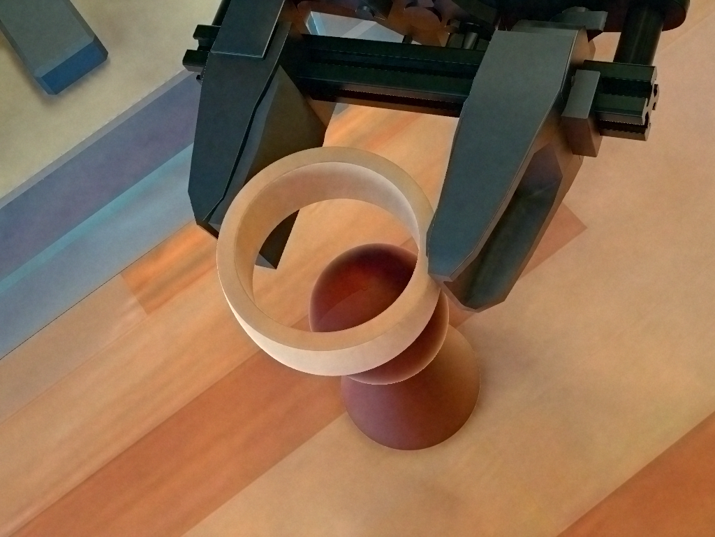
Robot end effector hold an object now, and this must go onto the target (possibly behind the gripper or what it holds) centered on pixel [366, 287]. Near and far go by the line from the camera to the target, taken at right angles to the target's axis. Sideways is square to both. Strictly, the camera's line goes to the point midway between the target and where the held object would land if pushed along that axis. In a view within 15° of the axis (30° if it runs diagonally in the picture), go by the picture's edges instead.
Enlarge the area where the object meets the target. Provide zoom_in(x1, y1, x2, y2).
zoom_in(90, 80, 460, 450)
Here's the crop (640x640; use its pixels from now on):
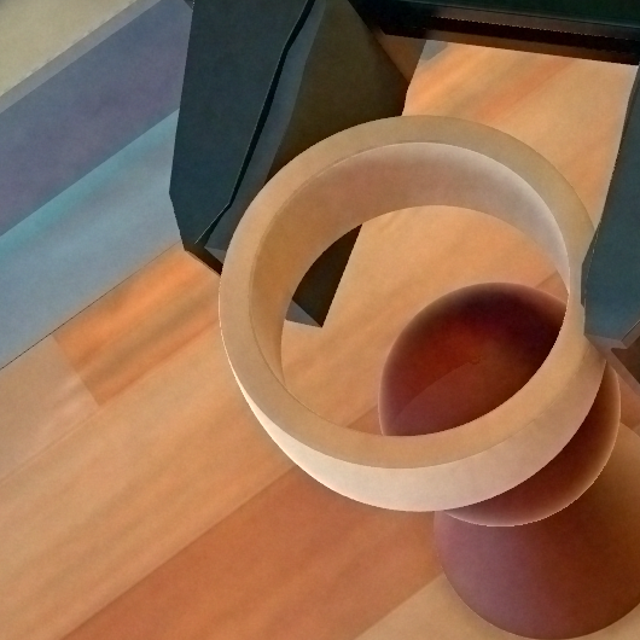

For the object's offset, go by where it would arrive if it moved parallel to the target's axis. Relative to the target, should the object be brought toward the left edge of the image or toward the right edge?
It should be brought toward the right edge.

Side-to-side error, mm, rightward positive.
-4 mm

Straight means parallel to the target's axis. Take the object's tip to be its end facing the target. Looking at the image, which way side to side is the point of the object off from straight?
Left

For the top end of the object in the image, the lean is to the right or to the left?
right
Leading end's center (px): (427, 338)
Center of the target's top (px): (477, 358)
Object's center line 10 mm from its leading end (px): (415, 303)
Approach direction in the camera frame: [0.17, 0.37, 0.91]
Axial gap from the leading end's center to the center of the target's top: 10 mm
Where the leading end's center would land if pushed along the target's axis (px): (444, 370)
